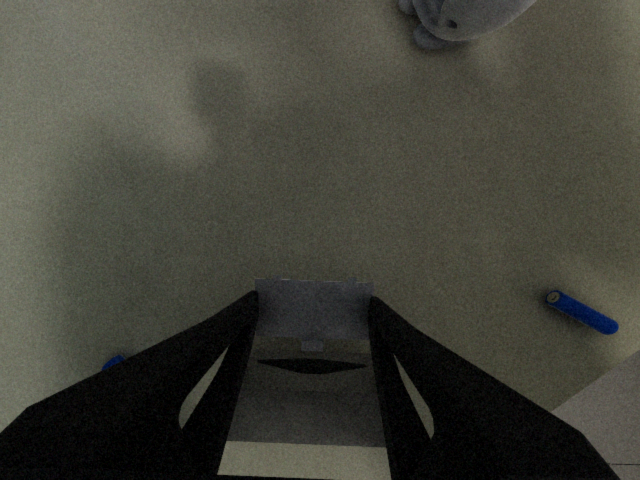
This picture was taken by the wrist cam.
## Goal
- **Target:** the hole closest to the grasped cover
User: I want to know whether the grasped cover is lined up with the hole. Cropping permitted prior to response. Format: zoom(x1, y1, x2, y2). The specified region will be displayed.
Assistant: zoom(220, 220, 460, 460)
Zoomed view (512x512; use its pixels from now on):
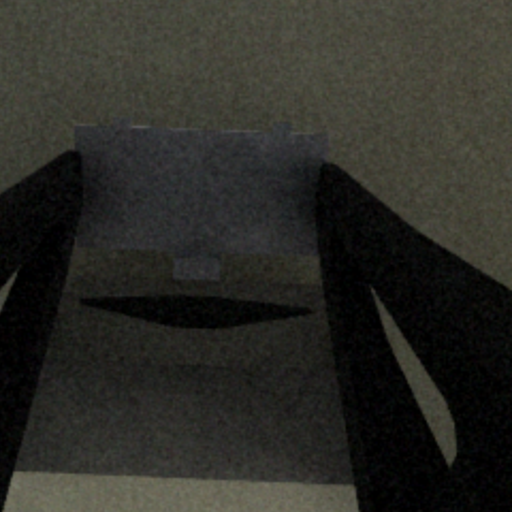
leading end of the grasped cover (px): [196, 273]
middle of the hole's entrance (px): [195, 311]
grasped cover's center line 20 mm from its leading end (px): [199, 197]
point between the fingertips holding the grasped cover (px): [200, 177]
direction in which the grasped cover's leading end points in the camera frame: [-0.04, 0.98, 0.20]
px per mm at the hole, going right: 3.7
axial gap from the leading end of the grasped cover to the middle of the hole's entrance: 21.3 mm
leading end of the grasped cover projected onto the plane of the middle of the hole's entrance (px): [193, 343]
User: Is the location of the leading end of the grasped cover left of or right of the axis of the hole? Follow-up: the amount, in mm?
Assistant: 0.3 mm left
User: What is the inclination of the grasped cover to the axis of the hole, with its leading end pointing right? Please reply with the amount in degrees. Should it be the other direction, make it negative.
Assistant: 0
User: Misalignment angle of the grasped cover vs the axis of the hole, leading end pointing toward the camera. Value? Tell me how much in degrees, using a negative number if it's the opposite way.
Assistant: 4
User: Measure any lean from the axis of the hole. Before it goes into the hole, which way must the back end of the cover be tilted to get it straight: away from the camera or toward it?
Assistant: The back end must be tilted 4° toward the camera.
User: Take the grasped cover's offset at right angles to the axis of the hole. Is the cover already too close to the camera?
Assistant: Yes
